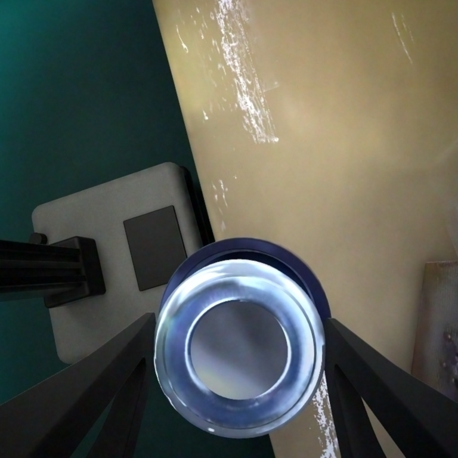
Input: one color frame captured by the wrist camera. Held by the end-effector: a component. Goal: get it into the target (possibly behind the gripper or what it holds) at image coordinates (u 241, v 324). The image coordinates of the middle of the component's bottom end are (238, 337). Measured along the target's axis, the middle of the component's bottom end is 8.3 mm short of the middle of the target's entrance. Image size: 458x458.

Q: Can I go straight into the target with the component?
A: No. Tilt the component's tail end 7.4 degrees left and 4.8 degrees up in the image, pivoting on its leading end. Move the component 3.5 mm up in the image. Then push it straight in.
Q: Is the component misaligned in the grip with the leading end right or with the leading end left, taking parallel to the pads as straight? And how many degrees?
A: Right, 0.1 degrees
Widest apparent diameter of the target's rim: 157 px
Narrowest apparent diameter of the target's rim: 149 px
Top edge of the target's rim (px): (241, 248)
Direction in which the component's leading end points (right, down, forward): [0.02, 0.04, 1.00]
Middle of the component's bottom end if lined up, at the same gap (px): (239, 328)
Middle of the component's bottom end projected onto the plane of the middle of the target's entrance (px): (241, 333)
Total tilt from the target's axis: 8.9 degrees
